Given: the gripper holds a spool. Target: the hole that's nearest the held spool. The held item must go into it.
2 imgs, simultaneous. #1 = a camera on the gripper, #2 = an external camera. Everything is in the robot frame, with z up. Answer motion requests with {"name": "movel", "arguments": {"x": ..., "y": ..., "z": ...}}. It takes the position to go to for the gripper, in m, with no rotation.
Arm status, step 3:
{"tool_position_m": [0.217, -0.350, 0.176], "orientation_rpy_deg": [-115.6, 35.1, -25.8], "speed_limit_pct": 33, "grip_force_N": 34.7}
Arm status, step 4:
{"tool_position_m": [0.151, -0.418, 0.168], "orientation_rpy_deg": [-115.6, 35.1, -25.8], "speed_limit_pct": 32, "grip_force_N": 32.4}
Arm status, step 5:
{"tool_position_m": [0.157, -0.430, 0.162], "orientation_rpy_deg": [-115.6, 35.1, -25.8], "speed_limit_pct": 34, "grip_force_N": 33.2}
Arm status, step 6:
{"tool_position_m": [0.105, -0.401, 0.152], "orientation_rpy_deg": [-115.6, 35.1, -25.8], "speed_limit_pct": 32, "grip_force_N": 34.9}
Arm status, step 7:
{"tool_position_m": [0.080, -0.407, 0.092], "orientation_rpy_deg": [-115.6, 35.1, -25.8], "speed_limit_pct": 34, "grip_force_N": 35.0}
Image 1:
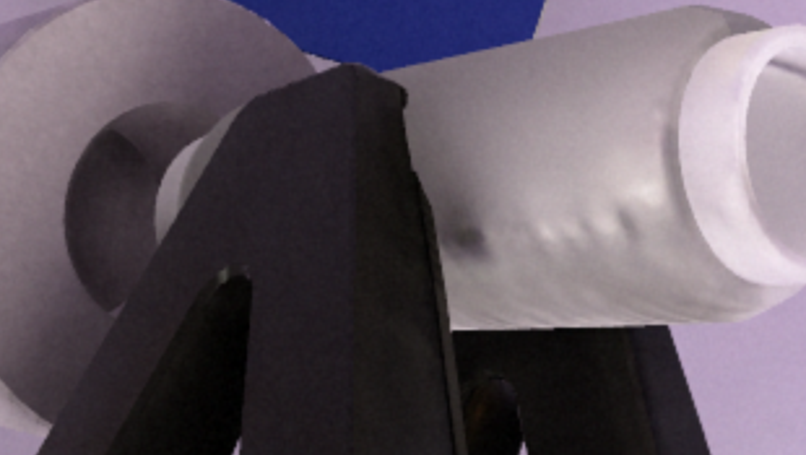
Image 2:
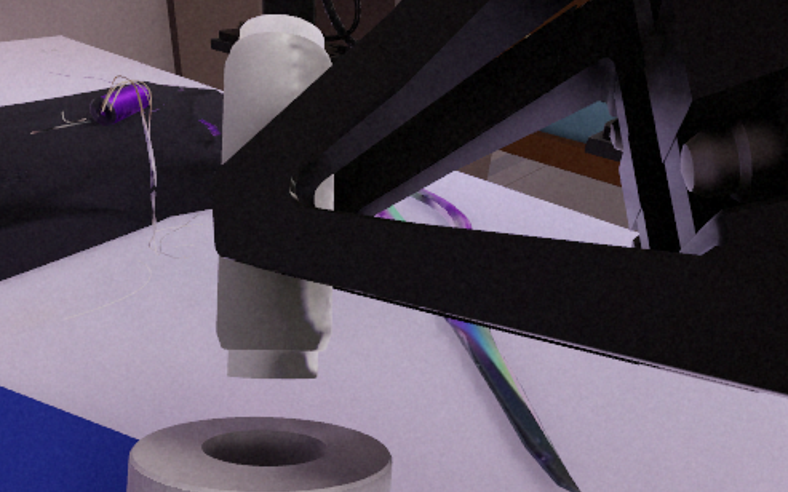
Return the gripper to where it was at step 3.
{"name": "movel", "arguments": {"x": 0.217, "y": -0.350, "z": 0.176}}
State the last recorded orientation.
[-115.6, 35.1, -25.8]
